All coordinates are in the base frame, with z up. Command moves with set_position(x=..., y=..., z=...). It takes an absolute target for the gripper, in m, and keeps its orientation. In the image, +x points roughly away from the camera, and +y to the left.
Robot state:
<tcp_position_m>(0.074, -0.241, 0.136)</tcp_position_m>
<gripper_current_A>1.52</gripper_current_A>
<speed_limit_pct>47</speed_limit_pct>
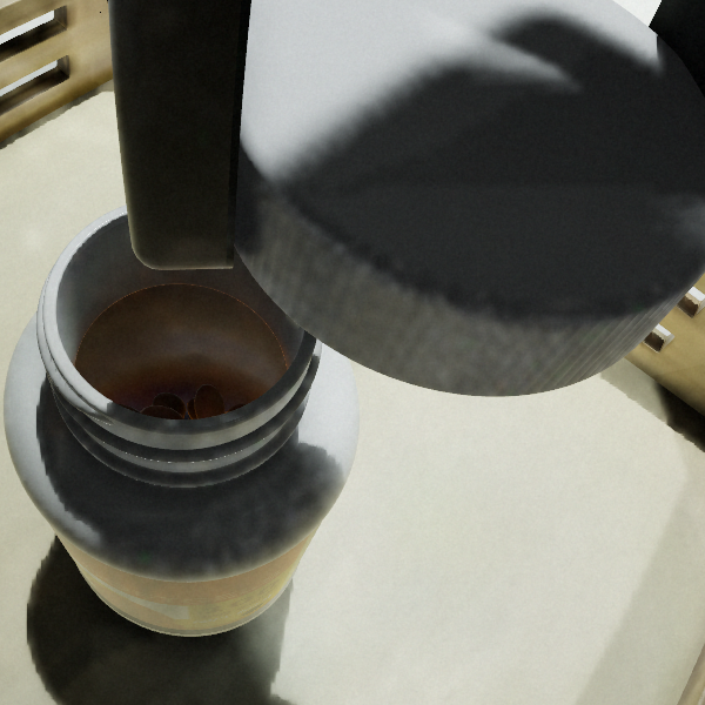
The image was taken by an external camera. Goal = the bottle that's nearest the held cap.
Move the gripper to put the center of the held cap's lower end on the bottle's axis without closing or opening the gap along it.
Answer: set_position(x=0.077, y=-0.216, z=0.136)

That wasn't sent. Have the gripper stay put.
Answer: set_position(x=0.074, y=-0.241, z=0.136)
